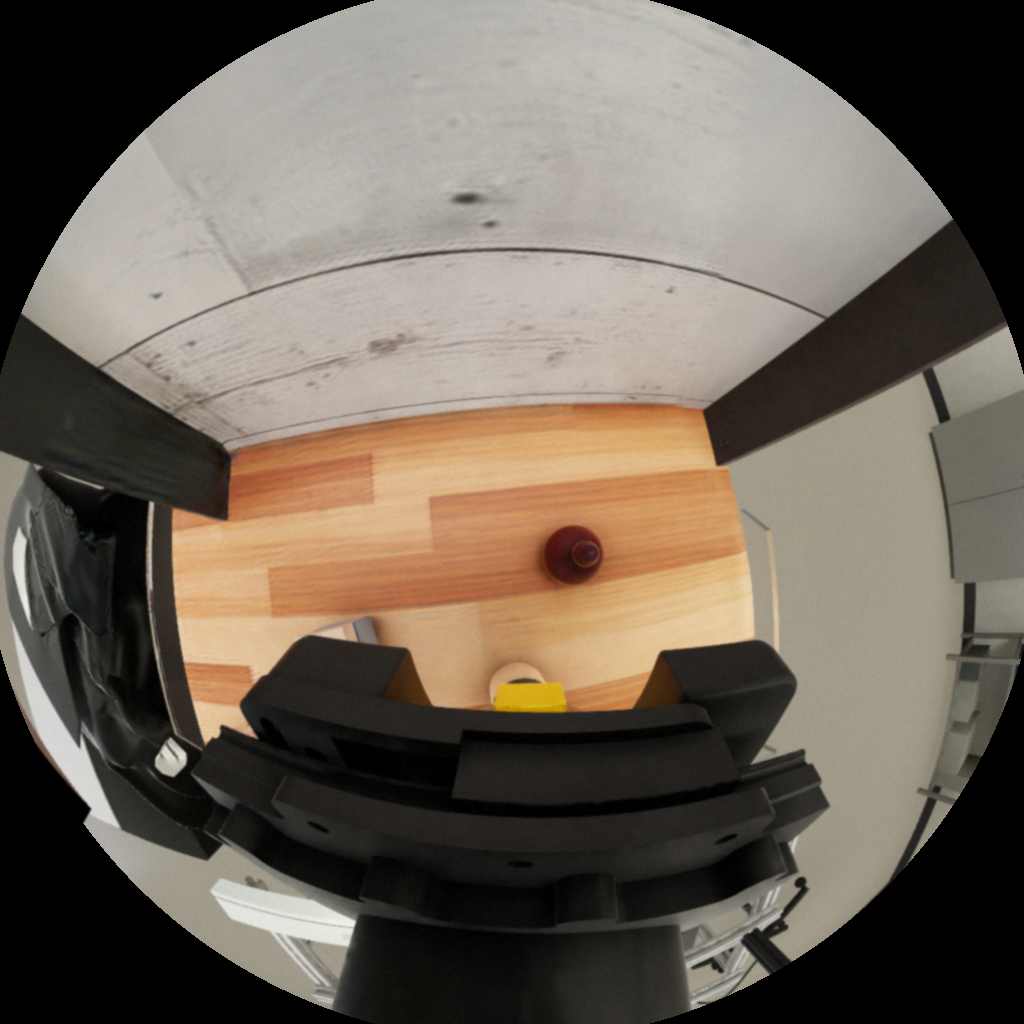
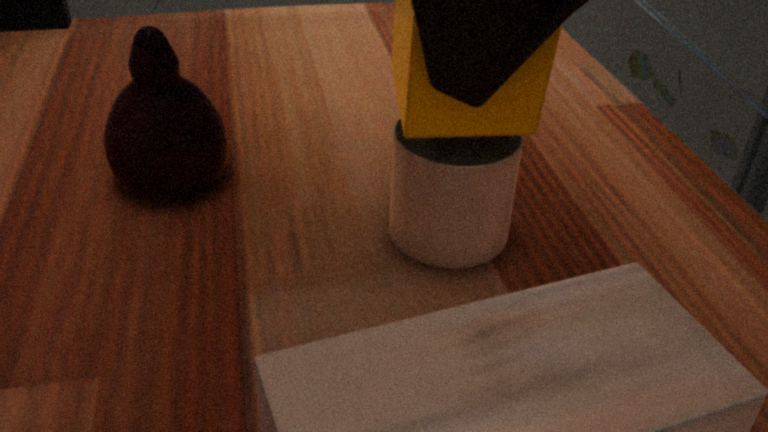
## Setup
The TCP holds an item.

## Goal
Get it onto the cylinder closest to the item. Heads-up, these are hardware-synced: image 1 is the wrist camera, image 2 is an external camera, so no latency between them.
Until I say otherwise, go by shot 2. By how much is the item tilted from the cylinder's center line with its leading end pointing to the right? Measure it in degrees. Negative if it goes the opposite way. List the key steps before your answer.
Leading end at (459, 99)
10 mm back along its center line: (465, 62)
If it were straight, that would be at (463, 59)
The difference has a component of 1.6 px to the right
At about 4.51 px/mm, that's 1.6 / 4.51 = 0.4 mm
Its tail end leans asin(0.4 / 10) = 2° that way, so its leading end points to the left
Answer: -2
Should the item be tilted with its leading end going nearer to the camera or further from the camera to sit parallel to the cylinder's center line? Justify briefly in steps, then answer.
If it were straight, the item would be seen about 63° from end-on
It's seen about 55° from end-on
Its tail end leans 63 - 55 = 8° nearer to the camera, so its leading end points further from the camera
Answer: Nearer
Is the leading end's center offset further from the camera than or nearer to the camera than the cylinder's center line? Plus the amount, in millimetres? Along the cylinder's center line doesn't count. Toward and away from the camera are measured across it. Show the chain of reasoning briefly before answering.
Shot 2: leading end at (459, 99), cylinder at (458, 132)
Shot 1: leading end at (530, 711), cylinder at (523, 706)
Let g be the gap along the axis, d the offset away from shot 2's camera, and s the offset to the right in shot 2
s ≈ -0.3 mm
In shot 2 it looks 7.4 mm out along the axis: 0.87 g + 0.49 d = 7.4
In shot 1 it looks 2.1 mm across the axis (right is positive): 0.87 d - 0.5 s = 2.1
Solving: g = 7.2 mm, d = 2.2 mm
Answer: 2.2 mm further
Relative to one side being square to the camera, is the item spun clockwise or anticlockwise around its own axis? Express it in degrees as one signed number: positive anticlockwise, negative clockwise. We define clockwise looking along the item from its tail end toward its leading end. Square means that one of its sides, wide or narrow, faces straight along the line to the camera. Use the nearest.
14
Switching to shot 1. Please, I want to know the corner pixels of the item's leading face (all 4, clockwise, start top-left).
(499, 683), (561, 681), (561, 737), (501, 738)
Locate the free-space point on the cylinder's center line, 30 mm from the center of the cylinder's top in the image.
(533, 731)
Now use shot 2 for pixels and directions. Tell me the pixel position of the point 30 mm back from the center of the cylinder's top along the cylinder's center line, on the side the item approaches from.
(470, 7)
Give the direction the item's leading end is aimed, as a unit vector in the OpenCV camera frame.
[-0.04, 0.71, 0.70]
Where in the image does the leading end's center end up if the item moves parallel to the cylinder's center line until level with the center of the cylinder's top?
(457, 127)
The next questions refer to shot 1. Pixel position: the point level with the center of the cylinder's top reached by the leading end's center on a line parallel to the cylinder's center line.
(528, 706)
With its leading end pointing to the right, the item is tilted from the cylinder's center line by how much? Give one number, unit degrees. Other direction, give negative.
8
